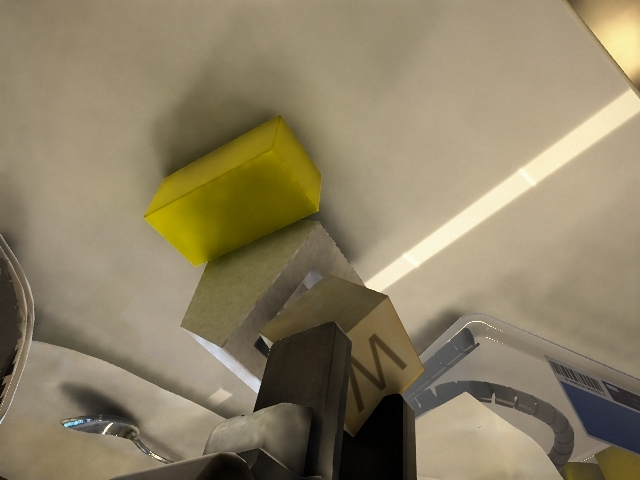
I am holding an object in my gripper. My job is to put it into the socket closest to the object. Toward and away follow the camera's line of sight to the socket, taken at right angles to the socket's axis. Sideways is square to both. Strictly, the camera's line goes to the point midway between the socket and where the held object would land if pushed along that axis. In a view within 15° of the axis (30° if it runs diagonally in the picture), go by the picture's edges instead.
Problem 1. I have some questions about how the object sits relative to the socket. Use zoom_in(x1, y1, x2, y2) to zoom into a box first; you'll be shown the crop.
zoom_in(160, 200, 440, 480)
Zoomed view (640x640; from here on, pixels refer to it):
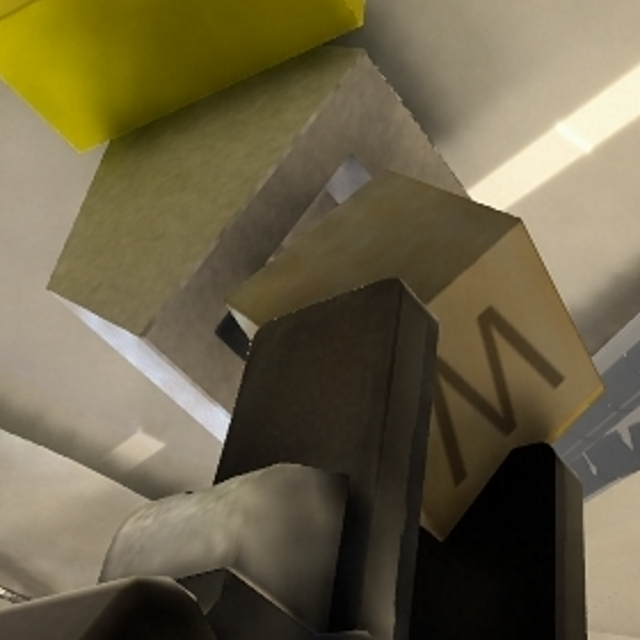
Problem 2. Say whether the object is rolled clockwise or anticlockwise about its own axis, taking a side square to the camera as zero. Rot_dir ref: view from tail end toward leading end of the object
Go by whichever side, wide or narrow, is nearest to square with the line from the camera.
Clockwise
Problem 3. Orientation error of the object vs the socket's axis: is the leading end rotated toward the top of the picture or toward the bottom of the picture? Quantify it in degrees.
Up, 8.0 deg
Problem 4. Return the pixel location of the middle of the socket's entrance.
[346, 304]
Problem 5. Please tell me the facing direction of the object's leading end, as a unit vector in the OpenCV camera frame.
[-0.53, -0.17, 0.83]
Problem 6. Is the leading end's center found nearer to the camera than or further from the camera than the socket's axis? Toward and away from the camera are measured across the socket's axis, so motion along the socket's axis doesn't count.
Nearer
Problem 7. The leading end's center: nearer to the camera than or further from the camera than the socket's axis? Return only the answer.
Nearer
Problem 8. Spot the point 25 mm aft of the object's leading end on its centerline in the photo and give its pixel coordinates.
[459, 377]
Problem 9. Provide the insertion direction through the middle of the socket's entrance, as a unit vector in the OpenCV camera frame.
[-0.66, -0.08, 0.75]
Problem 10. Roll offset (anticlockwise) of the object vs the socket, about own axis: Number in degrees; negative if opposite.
-9.1
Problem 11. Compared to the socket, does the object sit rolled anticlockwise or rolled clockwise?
Clockwise
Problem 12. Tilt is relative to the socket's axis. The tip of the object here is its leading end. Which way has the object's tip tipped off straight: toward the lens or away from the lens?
Away from the lens, by 6.7°.
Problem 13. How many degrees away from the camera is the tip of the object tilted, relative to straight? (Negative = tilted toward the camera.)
6.7°
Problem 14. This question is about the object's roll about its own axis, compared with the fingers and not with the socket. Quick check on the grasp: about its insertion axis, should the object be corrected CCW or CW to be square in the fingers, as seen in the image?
CCW
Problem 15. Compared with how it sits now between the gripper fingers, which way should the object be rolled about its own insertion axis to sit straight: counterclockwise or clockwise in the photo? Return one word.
counterclockwise
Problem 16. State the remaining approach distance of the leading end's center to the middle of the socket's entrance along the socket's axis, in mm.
13.2 mm
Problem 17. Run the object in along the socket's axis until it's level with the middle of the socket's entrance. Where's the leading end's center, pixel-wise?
[297, 286]
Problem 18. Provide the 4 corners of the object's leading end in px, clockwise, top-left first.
[221, 299], [383, 163], [467, 315], [325, 449]
